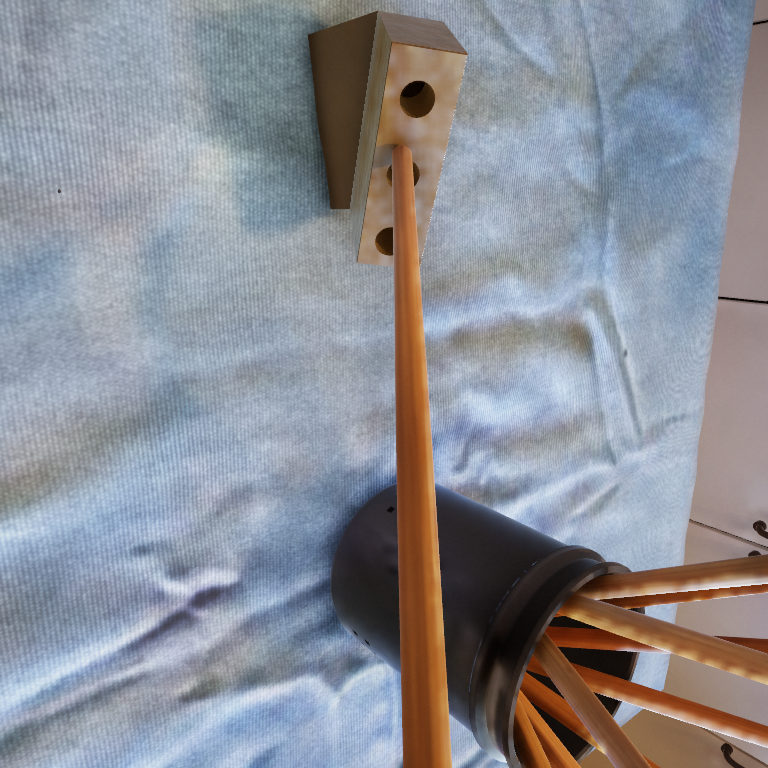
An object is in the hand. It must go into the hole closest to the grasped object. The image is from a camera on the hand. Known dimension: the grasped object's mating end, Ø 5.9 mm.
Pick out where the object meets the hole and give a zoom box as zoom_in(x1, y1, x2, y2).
zoom_in(350, 80, 480, 210)
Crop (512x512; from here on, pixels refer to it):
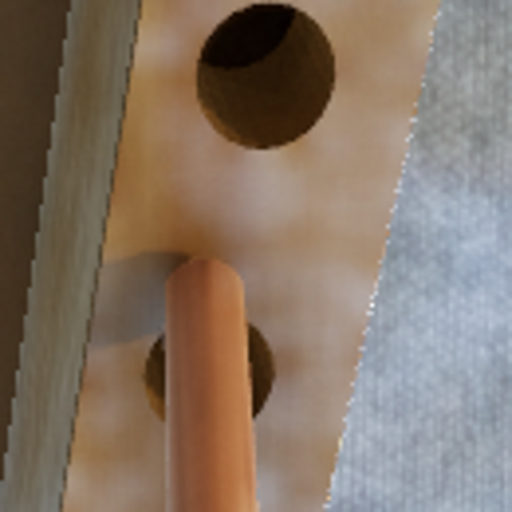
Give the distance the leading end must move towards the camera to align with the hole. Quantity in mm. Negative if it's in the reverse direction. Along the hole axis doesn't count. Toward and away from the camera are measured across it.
-7
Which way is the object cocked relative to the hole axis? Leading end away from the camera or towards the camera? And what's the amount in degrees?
13° towards
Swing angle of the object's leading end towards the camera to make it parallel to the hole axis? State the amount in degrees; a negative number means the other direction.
-13
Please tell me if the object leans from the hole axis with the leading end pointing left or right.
Right
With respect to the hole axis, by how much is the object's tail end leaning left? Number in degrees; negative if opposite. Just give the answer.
9
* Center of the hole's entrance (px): [209, 375]
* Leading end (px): [203, 282]
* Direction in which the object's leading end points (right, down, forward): [-0.01, -0.82, 0.58]
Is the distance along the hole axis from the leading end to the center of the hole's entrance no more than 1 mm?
Yes
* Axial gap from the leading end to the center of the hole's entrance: 1 mm
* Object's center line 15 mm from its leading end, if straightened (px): [229, 364]
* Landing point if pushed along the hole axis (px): [202, 279]
